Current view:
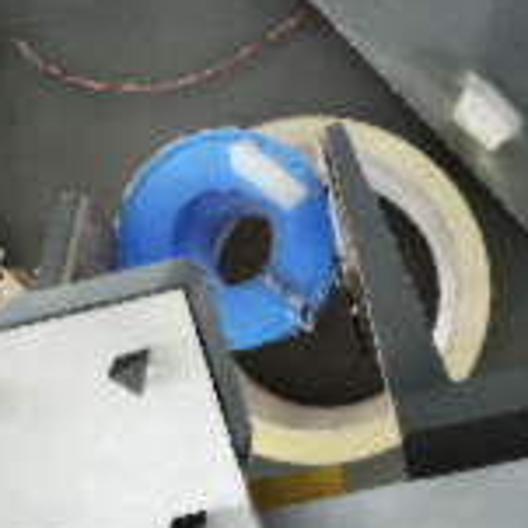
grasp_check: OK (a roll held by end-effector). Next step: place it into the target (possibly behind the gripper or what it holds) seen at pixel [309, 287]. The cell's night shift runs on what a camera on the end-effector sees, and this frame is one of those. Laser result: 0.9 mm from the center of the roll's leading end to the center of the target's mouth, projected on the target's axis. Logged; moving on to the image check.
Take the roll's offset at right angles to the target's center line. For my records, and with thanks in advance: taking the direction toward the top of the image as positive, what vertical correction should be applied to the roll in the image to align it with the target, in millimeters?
-9 mm
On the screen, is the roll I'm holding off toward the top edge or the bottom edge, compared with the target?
top
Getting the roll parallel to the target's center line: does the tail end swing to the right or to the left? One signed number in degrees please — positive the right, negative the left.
-1
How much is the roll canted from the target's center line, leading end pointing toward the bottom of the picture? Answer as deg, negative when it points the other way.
1
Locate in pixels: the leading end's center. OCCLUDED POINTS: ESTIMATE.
(253, 255)
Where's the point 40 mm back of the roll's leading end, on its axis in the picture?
(225, 240)
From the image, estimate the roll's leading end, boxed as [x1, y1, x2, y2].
[168, 169, 341, 343]
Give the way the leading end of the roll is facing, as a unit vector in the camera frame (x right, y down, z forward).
[0.15, 0.07, 0.99]
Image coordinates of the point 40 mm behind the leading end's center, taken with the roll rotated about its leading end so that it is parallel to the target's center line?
(222, 243)
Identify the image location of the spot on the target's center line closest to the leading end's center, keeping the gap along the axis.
(309, 287)
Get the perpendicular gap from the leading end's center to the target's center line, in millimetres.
18 mm
